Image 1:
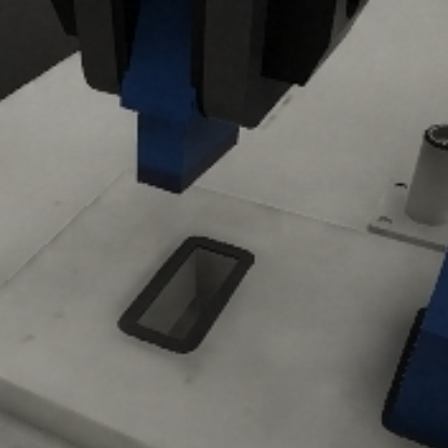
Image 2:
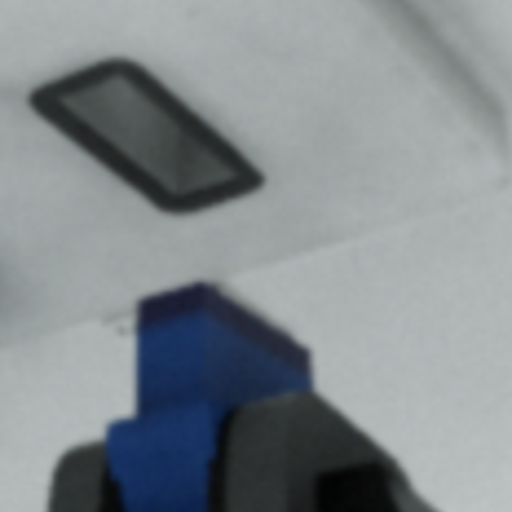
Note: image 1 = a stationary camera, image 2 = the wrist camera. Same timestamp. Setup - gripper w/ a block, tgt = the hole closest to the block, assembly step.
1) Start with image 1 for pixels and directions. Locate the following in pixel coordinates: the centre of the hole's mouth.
[190, 288]
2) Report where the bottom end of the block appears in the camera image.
[189, 161]
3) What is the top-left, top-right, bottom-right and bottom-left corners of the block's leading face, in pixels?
[135, 181], [198, 132], [238, 142], [179, 195]
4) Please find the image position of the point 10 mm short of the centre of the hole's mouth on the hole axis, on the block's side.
[190, 232]
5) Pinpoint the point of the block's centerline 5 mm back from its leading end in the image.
[192, 126]
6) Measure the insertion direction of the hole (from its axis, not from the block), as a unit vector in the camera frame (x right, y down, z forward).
[0.02, 0.76, 0.65]
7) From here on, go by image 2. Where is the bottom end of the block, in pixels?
[227, 326]
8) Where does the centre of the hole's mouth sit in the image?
[150, 142]
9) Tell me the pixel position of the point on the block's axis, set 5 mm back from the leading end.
[228, 384]
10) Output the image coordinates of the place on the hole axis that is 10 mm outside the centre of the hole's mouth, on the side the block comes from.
[145, 238]
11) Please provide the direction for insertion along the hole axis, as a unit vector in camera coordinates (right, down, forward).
[0.02, -0.74, 0.67]
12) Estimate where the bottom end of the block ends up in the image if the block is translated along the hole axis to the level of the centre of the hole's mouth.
[229, 167]
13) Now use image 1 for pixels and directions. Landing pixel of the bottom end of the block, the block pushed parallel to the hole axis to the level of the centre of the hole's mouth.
[188, 252]
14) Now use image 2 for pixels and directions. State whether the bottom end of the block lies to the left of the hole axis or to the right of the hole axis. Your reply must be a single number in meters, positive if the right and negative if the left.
0.0073
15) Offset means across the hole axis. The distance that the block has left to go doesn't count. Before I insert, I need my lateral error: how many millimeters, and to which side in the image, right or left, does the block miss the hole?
7.3 mm, right
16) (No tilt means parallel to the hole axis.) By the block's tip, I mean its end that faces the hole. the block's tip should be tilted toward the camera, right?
no
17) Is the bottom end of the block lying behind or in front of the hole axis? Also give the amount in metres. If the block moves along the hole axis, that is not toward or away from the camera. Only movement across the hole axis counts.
Behind, 0.0037 m
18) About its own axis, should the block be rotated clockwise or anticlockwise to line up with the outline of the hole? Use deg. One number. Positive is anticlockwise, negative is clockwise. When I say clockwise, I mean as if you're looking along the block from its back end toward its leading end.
1
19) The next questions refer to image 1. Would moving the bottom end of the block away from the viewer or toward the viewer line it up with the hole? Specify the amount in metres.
Toward, 0.0082 m
